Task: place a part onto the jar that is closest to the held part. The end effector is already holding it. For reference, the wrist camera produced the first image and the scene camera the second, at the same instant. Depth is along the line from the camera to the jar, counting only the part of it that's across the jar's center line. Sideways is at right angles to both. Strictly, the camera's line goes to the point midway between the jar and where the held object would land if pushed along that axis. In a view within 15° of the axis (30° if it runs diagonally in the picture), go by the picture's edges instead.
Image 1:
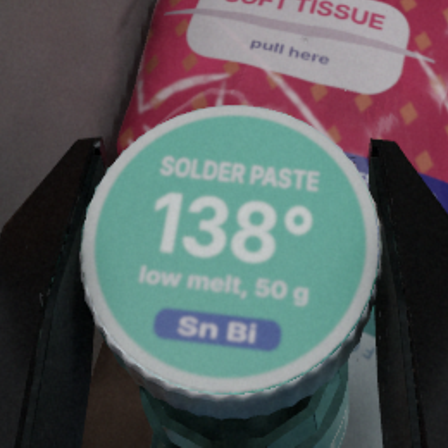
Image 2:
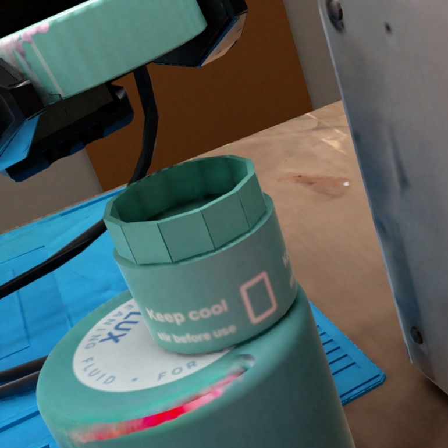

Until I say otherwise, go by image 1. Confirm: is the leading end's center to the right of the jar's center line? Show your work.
Leading end at [234, 269], jar at [236, 342]
Gap along the axis ≈ 27.1 mm
Pushed straight on, it lands at [255, 344]
Its miss has a component of 18.0 px right
Scale that way ≈ 6.43 px/mm
Offset = 18.0 / 6.43 = 2.8 mm
Final answer: Yes
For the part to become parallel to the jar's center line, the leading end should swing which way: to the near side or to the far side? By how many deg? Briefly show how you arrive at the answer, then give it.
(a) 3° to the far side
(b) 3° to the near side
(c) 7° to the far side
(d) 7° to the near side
If it were straight, the part would be seen about 26° from end-on
It's seen about 19° from end-on
Its tail end leans 26 - 19 = 7° to the near side, so its leading end points to the far side
Final answer: d
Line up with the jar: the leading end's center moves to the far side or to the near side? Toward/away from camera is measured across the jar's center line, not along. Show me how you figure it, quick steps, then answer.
Image 1: leading end at [234, 269], jar at [236, 342]
Image 2: leading end at [115, 66], jar at [179, 187]
Let g be the gap along the axis, d the offset away from image 1's camera, and s the offset to the right in image 1
s ≈ 2.8 mm
In image 1 it looks 8.9 mm out along the axis: 0.38 g + 0.93 d - 0.02 s = 8.9
In image 2 it looks 25.4 mm out along the axis: 0.95 g - 0.26 d - 0.2 s = 25.4
Solving: g = 26.9 mm, d = -1.4 mm
Final answer: Far side
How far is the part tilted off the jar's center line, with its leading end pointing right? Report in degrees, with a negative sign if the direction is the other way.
-3
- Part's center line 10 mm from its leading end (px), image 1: [231, 242]
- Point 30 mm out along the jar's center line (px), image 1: [208, 257]
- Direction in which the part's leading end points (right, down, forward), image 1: [0.01, 0.56, 0.83]
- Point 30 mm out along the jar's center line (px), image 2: [125, 45]
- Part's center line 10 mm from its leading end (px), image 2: [88, 15]
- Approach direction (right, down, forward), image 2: [0.23, 0.87, 0.45]
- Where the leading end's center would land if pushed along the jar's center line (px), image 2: [165, 193]
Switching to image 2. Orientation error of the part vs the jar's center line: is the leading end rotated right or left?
Right
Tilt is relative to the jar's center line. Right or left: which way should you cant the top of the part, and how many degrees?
Right, 7 degrees
